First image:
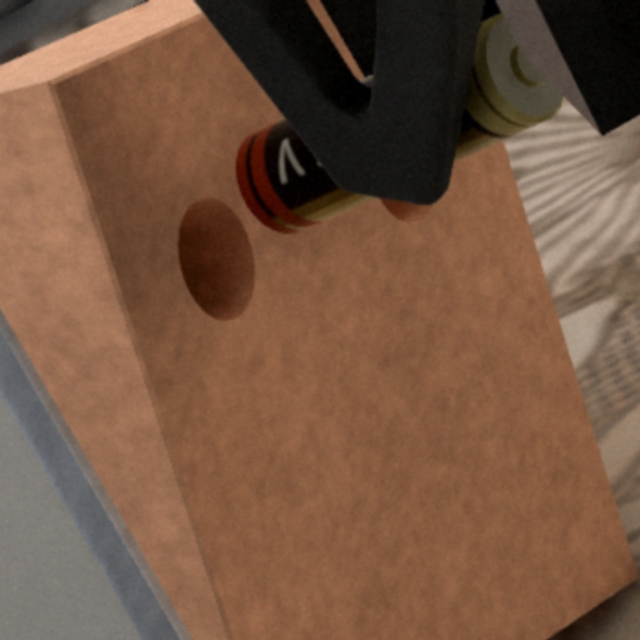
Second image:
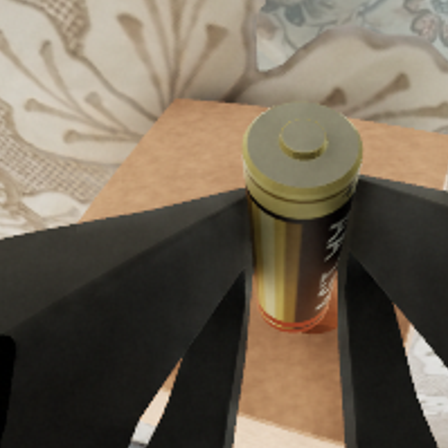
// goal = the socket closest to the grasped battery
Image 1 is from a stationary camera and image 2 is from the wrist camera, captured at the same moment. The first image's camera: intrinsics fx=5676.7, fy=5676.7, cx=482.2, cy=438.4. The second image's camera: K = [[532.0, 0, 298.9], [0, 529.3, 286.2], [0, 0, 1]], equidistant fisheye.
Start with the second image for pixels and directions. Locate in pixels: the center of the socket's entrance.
(314, 303)
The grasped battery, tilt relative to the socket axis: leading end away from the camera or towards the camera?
Away
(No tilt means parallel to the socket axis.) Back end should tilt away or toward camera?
away
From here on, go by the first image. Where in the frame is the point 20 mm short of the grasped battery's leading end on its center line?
(375, 136)
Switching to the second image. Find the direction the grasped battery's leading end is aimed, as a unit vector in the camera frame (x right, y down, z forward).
[-0.04, 0.40, 0.92]
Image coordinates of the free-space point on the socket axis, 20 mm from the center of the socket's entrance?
(308, 244)
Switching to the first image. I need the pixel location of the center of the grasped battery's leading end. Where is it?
(275, 182)
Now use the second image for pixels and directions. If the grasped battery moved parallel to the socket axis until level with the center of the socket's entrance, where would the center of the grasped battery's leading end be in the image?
(297, 330)
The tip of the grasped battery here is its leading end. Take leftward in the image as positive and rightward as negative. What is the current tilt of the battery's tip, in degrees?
5.3°
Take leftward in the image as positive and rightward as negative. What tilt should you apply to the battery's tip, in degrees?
-5.3°
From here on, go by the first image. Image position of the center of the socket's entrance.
(216, 259)
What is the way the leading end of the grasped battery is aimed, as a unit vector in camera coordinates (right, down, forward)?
[-0.65, 0.26, 0.71]
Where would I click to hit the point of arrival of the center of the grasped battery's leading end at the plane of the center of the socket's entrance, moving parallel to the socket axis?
(204, 199)
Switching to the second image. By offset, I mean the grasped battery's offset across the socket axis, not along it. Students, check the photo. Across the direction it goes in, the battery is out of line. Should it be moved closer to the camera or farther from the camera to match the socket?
Farther
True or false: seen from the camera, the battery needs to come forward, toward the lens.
False
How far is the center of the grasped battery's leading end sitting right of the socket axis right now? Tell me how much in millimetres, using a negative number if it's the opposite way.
-4.5
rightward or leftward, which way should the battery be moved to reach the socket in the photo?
rightward
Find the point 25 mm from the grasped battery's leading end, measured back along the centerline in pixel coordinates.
(296, 239)
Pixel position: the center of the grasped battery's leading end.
(292, 300)
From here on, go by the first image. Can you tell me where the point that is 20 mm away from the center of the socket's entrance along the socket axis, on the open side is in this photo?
(341, 231)
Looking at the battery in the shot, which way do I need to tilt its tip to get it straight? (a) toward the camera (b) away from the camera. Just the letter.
a
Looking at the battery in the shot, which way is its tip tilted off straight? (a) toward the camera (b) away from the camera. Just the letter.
b
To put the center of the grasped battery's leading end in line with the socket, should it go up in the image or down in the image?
Down
